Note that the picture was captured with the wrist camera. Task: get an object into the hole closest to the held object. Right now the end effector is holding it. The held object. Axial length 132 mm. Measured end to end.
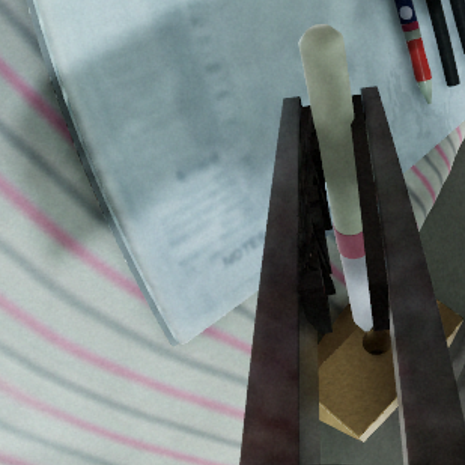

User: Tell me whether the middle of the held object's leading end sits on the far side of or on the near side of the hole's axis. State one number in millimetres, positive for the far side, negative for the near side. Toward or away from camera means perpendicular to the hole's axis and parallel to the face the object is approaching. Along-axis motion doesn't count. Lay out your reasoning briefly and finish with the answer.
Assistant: Leading end at [366, 328], hole at [377, 342]
Gap along the axis ≈ 1.7 mm
Pushed straight in, it lands at [367, 329]
Its miss has a component of 13.5 px to the far side
Scale that way ≈ 2.35 px/mm
Offset = 13.5 / 2.35 = 5.7 mm
=> 5.7

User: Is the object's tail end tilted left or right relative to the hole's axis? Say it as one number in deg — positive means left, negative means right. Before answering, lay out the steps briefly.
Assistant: Leading end at [366, 328]
50 mm back along its center line: [357, 266]
If it were straight, that would be at [361, 282]
The difference has a component of 2.5 px left
At about 3.3 px/mm, that's 2.5 / 3.3 = 0.8 mm
Its tail end leans asin(0.8 / 50) = 1° that way, so its leading end points right
=> 1

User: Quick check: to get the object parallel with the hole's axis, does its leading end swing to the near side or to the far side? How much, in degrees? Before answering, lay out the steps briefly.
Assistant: If it were straight, the object would be seen about 16° from end-on
It's seen about 23° from end-on
Its tail end leans 23 - 16 = 7° to the far side, so its leading end points to the near side
=> far side, 7 degrees

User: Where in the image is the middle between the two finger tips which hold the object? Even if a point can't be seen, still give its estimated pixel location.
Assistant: [335, 127]

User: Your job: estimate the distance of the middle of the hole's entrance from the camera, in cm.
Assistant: 18.9 cm

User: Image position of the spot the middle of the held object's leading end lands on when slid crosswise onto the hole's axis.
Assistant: [377, 340]
